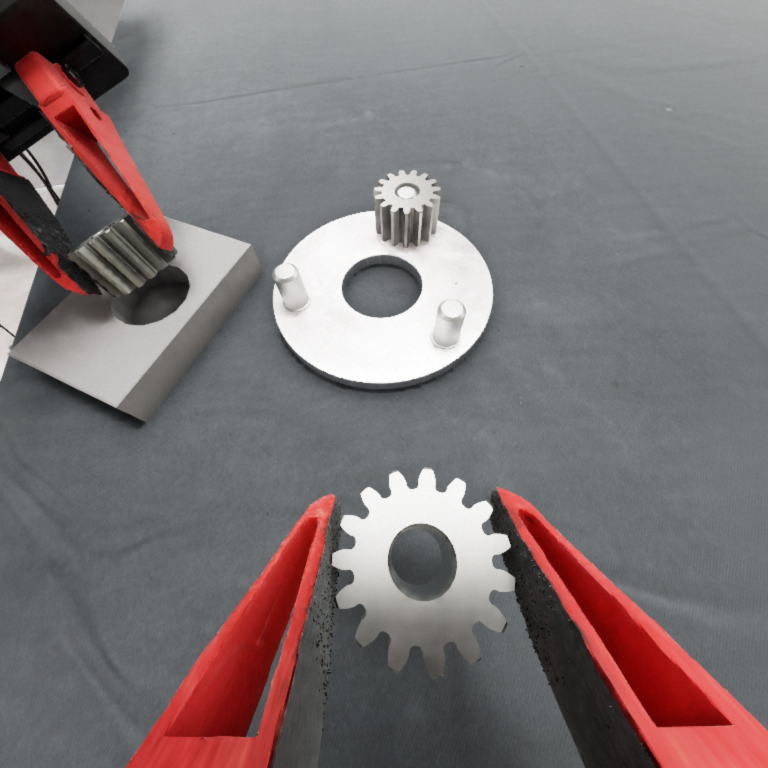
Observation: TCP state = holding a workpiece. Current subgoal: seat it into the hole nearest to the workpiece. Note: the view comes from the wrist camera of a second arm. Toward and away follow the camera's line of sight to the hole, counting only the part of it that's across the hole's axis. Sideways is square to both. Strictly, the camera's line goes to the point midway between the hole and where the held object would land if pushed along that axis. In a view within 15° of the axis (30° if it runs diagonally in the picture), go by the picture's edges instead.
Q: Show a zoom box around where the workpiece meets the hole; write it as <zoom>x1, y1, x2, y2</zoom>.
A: <zoom>70, 180, 240, 350</zoom>
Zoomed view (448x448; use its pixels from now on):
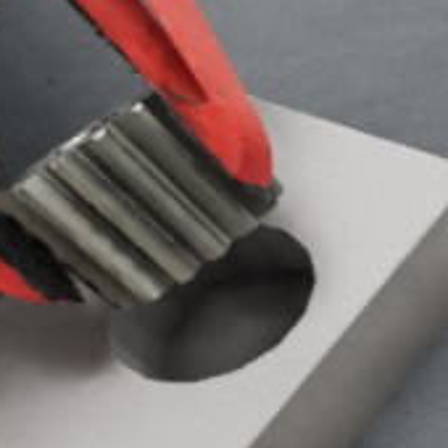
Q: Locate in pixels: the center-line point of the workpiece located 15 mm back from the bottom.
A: (136, 184)
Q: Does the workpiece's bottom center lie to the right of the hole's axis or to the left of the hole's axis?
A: Right
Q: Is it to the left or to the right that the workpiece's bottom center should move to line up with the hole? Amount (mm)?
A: 6 mm left
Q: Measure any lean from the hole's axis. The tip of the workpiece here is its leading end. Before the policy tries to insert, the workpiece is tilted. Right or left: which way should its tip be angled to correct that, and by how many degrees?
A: Left, 4 degrees
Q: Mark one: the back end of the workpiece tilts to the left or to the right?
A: left
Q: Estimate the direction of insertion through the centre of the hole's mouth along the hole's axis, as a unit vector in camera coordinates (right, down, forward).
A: [0.04, 0.43, 0.90]
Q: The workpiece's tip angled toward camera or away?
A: toward
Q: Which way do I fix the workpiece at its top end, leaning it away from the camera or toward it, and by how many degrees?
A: Toward the camera, 27°
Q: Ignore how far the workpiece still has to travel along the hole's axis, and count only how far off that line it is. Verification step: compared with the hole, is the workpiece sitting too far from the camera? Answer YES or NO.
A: YES
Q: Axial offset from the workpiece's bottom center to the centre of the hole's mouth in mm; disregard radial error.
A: 10 mm
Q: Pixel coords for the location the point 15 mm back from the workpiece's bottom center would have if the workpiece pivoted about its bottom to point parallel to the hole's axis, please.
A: (150, 191)
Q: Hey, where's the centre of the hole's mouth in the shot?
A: (212, 298)
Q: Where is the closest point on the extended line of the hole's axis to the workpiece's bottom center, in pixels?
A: (180, 266)
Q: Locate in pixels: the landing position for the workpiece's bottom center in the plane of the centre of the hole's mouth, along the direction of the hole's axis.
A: (233, 279)
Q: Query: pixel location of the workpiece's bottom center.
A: (202, 246)
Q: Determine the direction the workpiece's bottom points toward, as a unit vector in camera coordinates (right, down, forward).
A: [0.40, 0.61, 0.68]
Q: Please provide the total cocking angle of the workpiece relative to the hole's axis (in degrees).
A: 27
